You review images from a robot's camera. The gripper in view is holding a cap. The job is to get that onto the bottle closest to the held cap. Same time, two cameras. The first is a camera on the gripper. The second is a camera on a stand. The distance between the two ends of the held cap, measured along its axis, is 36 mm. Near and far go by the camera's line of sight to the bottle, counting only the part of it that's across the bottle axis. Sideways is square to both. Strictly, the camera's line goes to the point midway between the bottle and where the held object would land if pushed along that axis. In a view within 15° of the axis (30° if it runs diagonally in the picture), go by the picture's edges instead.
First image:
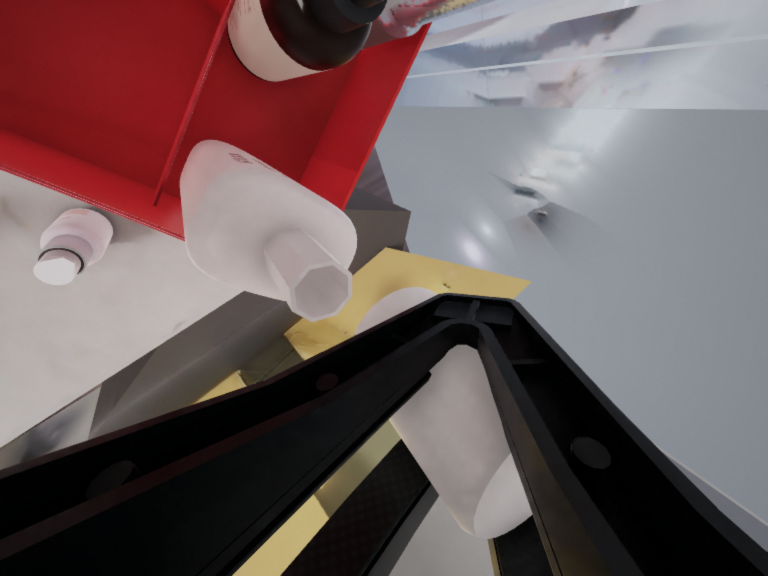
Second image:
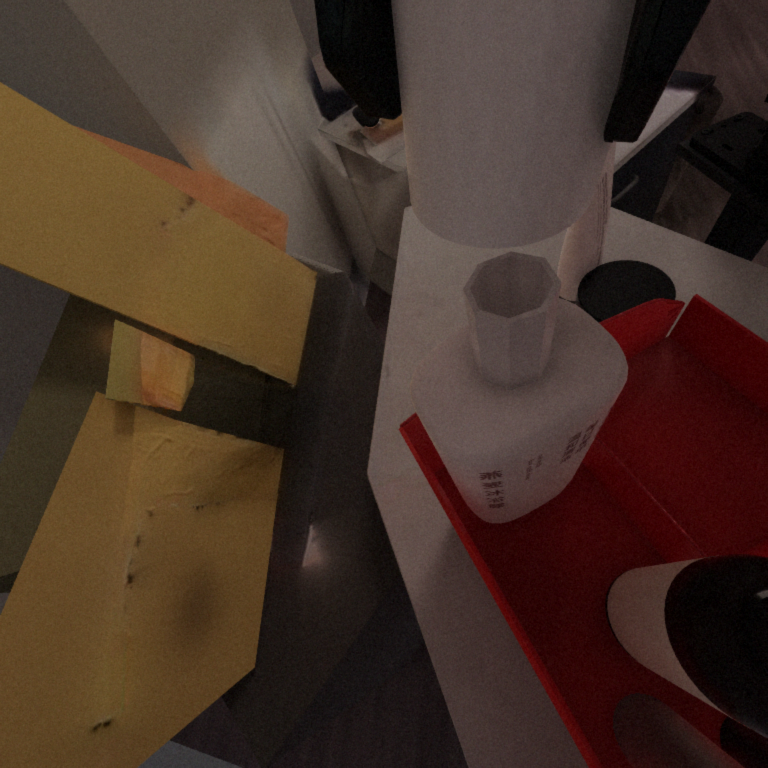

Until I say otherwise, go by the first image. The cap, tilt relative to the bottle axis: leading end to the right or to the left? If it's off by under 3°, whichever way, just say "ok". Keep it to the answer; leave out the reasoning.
ok
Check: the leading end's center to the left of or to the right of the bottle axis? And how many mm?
7 mm right
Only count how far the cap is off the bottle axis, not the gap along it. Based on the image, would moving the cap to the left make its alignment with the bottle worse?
No
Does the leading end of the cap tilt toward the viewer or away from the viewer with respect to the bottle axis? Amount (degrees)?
7° away
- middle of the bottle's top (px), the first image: (323, 292)
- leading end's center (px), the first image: (403, 338)
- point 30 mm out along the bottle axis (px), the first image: (372, 352)
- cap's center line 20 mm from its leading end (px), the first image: (460, 394)
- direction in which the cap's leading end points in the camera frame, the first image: [-0.46, -0.37, 0.81]
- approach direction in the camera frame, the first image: [-0.52, -0.45, 0.73]
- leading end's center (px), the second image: (497, 186)
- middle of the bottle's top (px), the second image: (509, 286)
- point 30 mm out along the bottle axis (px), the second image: (509, 156)
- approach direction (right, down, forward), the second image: [0.29, 0.46, 0.84]
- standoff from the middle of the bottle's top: 31 mm
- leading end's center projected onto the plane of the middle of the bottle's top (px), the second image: (502, 314)
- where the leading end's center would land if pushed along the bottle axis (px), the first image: (347, 282)
